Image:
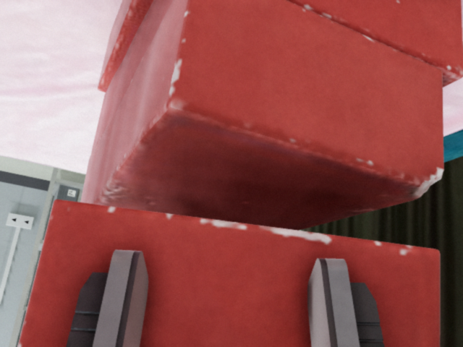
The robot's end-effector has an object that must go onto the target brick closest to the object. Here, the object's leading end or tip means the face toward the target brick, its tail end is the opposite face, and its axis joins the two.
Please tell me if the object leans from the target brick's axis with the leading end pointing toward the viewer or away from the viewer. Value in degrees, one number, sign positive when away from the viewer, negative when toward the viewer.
-1
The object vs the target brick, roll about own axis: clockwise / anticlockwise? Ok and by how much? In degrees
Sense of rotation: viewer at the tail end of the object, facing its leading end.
anticlockwise, 22°
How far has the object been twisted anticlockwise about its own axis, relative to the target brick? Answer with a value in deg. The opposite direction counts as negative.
22
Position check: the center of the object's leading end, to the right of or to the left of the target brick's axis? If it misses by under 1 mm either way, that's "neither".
right
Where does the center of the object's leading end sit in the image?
(234, 265)
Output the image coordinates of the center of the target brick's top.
(202, 214)
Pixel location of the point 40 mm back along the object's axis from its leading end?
(224, 344)
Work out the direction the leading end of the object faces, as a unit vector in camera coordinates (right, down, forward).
[0.13, -0.95, 0.29]
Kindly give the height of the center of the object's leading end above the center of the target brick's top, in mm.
25.3 mm
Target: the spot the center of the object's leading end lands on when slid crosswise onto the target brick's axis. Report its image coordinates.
(195, 260)
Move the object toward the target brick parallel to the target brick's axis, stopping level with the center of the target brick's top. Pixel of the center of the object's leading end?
(240, 219)
